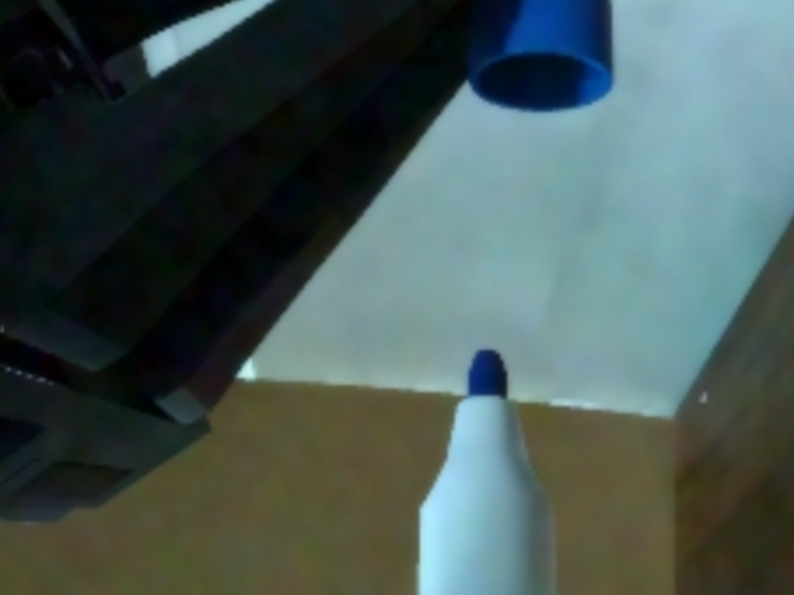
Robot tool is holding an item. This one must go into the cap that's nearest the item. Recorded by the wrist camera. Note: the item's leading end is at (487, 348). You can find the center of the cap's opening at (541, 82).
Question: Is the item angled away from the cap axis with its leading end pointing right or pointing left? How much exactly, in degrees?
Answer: left, 0.6 degrees
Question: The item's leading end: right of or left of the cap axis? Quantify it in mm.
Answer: left, 5 mm
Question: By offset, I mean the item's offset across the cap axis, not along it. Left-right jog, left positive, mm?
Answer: -5 mm
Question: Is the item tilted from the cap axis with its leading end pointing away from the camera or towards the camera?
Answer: away
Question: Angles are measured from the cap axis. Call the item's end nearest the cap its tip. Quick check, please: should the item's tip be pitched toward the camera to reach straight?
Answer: Yes
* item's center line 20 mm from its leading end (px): (486, 537)
